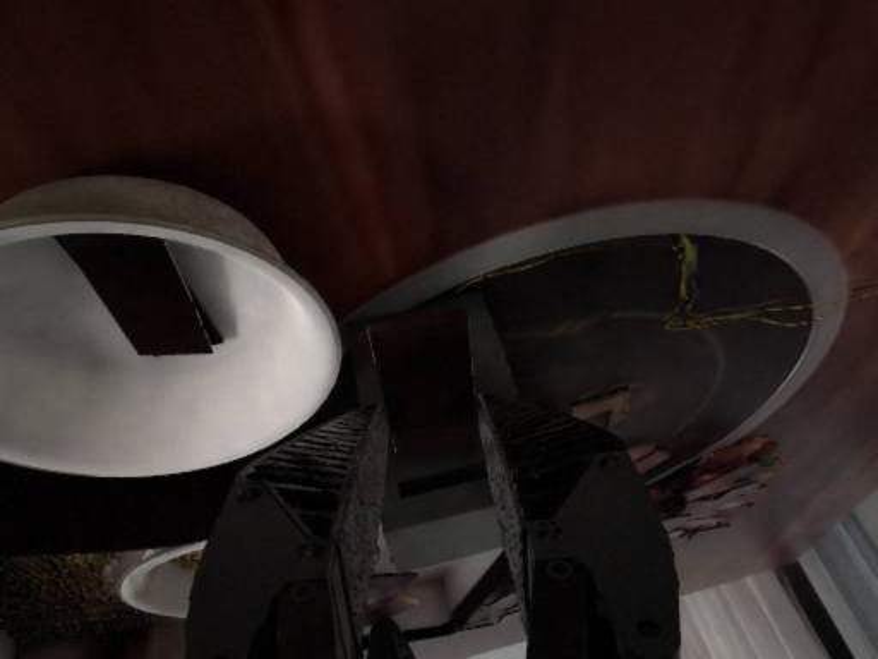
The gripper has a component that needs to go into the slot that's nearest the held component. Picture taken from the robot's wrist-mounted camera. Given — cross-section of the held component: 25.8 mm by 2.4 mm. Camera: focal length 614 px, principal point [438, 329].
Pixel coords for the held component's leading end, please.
[437, 448]
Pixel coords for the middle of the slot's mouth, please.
[444, 479]
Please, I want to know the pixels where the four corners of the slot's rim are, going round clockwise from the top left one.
[396, 482], [487, 460], [492, 476], [400, 498]
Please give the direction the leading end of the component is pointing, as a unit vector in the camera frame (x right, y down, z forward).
[0.08, 0.71, 0.70]
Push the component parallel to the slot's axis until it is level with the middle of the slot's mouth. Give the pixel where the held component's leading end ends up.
[438, 452]
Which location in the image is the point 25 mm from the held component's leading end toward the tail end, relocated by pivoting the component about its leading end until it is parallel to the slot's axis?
[432, 407]
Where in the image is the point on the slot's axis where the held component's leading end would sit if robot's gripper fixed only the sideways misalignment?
[443, 475]
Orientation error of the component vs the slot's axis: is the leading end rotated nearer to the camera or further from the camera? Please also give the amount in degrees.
8 degrees nearer
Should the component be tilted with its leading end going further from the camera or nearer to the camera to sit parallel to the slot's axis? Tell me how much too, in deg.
8 degrees further
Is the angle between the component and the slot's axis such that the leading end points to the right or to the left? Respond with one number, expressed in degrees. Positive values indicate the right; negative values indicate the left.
1
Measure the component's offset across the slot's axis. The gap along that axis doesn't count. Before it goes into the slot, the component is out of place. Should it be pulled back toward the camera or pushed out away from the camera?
Pulled back
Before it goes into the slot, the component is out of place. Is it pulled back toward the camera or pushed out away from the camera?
Pushed out
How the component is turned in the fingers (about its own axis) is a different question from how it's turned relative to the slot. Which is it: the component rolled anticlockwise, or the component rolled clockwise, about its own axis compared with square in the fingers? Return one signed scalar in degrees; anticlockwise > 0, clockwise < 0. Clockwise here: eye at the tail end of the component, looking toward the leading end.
7
